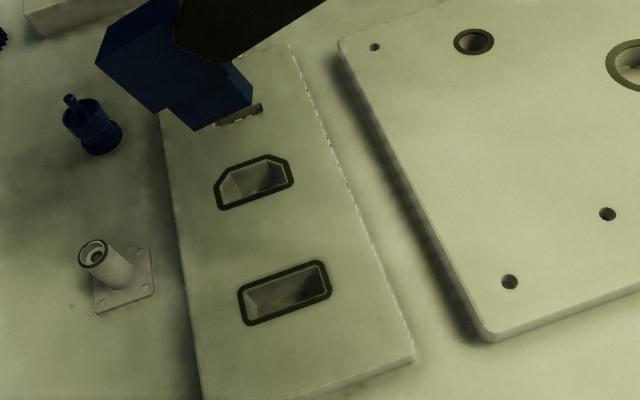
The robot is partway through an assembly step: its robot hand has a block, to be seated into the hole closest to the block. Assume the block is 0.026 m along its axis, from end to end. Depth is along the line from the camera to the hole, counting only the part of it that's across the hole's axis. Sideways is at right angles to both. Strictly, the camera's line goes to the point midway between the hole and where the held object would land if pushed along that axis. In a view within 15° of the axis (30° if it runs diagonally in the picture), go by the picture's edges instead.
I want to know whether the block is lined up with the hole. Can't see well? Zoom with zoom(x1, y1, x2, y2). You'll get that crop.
zoom(80, 0, 410, 330)
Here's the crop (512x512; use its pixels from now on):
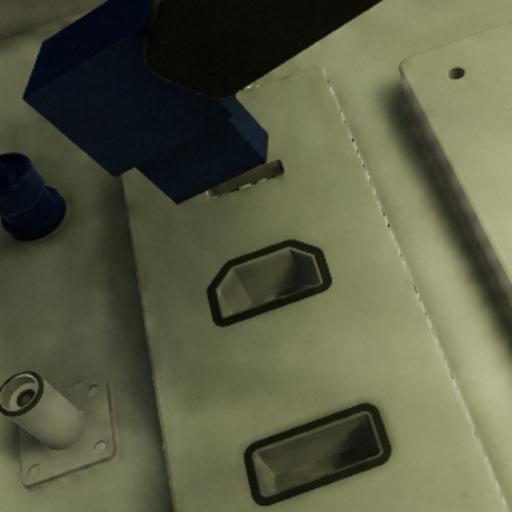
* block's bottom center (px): [222, 165]
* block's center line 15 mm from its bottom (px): [153, 95]
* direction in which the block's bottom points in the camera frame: [0.49, 0.50, 0.71]
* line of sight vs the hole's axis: 39°
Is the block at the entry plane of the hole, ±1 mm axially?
no
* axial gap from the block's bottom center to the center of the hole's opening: 32.9 mm
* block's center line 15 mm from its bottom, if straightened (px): [185, 88]
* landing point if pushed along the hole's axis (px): [281, 287]
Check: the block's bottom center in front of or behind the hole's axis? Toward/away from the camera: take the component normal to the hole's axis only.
in front
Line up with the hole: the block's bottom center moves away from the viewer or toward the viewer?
away
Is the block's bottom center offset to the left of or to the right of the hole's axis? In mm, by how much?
1.9 mm right
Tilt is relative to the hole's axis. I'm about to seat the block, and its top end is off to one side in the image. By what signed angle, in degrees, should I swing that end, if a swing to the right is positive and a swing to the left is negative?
17°
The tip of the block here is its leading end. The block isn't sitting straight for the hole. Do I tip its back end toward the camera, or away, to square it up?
Toward
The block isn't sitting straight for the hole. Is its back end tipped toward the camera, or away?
Away
